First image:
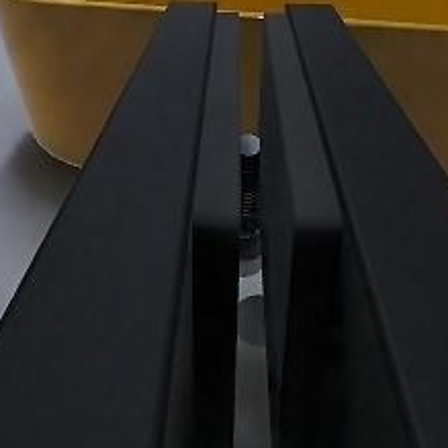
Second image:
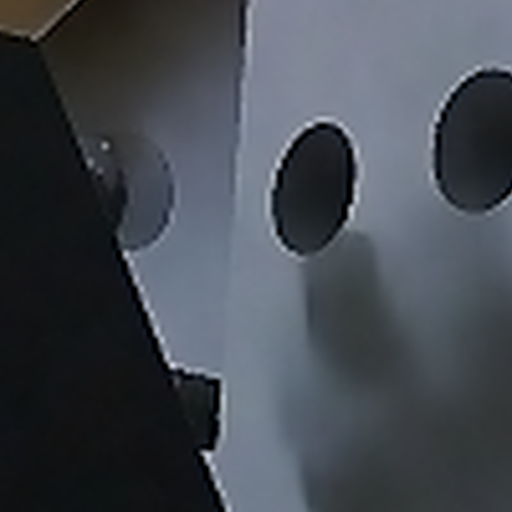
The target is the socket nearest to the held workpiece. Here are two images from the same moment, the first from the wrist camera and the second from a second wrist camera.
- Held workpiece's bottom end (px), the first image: (242, 252)
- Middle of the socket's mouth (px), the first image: (260, 319)
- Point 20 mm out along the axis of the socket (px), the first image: (263, 219)
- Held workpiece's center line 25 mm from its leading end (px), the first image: (247, 149)
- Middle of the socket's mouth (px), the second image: (313, 188)
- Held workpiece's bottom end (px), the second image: (134, 191)
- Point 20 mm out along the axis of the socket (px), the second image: (102, 124)
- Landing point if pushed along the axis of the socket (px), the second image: (294, 236)
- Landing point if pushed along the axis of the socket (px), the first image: (241, 329)

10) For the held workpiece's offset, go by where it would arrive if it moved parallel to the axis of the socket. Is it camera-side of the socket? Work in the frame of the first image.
Yes.

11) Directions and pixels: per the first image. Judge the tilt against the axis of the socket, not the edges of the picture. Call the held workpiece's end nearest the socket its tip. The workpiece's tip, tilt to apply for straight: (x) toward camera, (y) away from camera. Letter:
x
